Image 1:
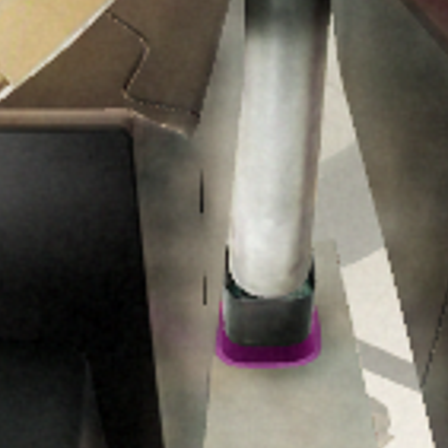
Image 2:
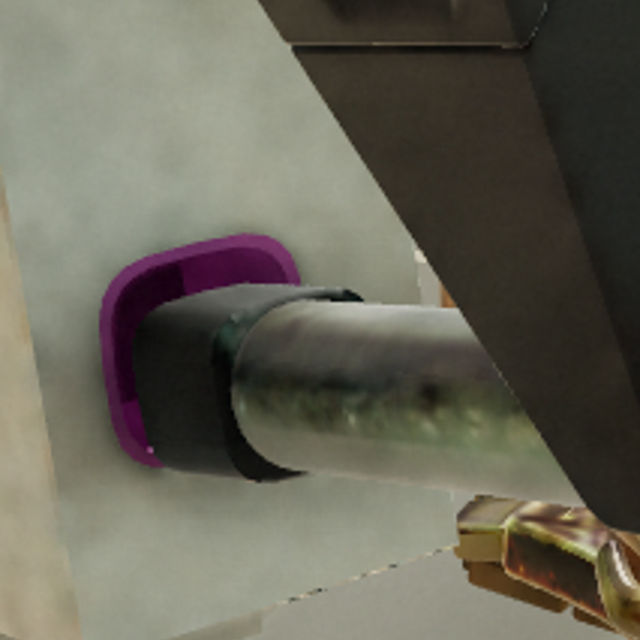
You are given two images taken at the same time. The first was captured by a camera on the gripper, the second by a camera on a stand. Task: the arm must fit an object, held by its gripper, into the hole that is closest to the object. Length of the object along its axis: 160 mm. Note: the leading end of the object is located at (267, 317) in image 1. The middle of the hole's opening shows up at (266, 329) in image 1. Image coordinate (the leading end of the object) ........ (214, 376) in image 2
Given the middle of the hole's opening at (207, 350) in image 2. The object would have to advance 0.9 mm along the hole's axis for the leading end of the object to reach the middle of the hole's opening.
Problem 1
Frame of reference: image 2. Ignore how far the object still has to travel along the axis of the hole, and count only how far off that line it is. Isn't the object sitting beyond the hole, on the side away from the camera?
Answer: Yes
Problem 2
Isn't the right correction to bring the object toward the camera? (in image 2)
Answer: Yes
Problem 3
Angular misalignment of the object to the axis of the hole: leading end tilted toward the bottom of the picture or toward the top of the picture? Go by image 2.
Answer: down
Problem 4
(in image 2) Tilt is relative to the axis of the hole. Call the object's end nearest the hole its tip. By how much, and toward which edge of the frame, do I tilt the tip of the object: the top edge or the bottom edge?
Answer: 6° toward the top edge
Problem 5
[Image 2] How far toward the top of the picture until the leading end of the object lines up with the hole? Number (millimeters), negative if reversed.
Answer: 1.8
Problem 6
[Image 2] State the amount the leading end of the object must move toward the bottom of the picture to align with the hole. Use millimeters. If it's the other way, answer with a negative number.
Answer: -1.8
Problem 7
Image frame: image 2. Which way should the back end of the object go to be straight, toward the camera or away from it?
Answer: Away from the camera, by 2°.
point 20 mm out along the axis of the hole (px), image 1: (270, 246)
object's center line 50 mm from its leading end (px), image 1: (276, 98)
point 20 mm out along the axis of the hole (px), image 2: (336, 389)
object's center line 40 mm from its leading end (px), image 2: (485, 402)
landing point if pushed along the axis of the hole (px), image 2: (208, 375)
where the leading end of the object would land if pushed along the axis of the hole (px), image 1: (267, 321)
